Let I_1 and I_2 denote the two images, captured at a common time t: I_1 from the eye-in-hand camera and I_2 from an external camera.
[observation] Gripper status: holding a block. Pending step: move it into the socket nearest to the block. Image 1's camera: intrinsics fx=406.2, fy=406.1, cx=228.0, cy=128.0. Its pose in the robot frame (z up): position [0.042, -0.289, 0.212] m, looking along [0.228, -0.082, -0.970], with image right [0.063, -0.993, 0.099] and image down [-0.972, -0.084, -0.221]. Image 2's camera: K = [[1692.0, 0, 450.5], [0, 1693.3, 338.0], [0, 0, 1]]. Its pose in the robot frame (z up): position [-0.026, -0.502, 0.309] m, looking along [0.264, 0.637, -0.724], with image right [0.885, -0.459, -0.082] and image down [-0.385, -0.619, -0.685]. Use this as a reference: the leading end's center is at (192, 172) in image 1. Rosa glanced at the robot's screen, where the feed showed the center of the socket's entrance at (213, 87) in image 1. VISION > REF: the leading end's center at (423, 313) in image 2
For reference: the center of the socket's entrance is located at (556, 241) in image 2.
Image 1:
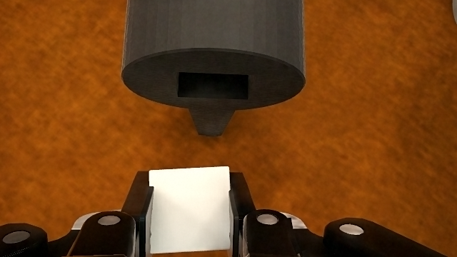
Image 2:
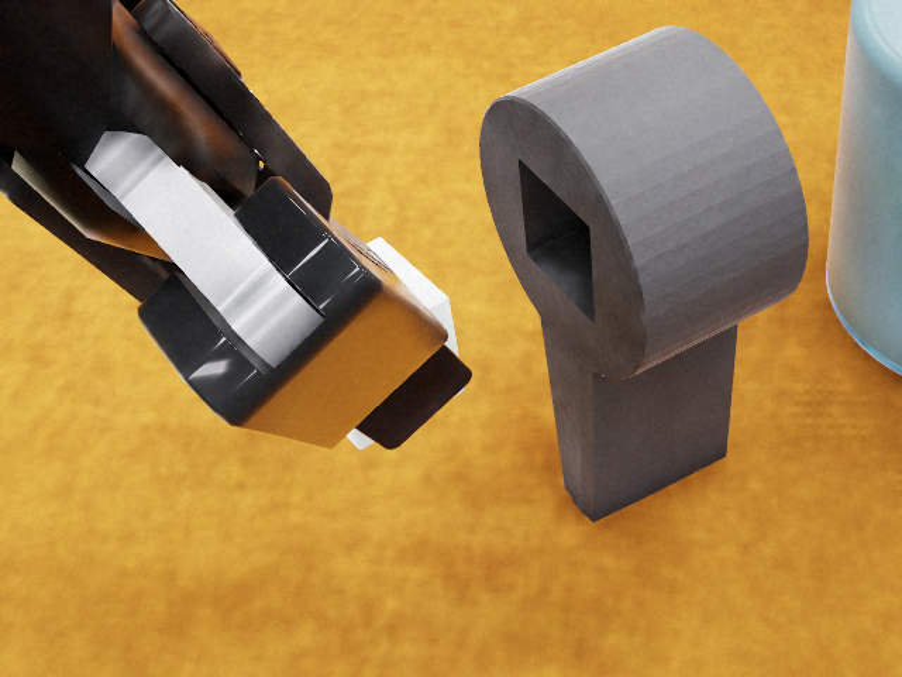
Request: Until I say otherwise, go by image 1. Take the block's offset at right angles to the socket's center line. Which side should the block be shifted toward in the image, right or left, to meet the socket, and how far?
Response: Right, 6 mm
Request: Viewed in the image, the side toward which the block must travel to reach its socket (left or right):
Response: Right
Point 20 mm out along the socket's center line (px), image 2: (466, 283)
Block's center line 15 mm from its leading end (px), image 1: (193, 218)
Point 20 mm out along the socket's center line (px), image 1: (212, 147)
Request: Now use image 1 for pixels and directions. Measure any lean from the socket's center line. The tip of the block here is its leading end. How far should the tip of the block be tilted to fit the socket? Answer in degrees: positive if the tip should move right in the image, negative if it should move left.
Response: +4.2°
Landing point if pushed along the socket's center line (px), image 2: (542, 257)
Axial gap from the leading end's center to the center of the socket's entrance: 27 mm
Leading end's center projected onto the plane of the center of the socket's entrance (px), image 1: (195, 94)
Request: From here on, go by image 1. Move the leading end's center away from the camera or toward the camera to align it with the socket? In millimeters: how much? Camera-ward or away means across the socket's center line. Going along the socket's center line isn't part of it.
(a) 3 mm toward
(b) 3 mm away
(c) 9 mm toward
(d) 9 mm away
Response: c
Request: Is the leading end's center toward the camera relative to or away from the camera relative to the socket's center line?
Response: Away
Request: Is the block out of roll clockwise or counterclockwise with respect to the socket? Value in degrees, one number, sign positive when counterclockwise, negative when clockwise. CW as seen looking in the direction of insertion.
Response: 3.2
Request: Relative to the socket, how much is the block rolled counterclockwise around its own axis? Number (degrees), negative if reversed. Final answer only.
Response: 3.2
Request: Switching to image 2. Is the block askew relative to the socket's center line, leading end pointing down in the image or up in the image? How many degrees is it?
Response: Up, 3.1°
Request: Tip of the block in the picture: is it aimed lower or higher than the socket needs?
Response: higher
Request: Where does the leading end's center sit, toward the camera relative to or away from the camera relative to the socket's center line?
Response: Away
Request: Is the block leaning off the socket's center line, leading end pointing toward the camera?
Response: No
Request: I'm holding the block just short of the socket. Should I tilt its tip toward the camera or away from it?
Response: Toward the camera.
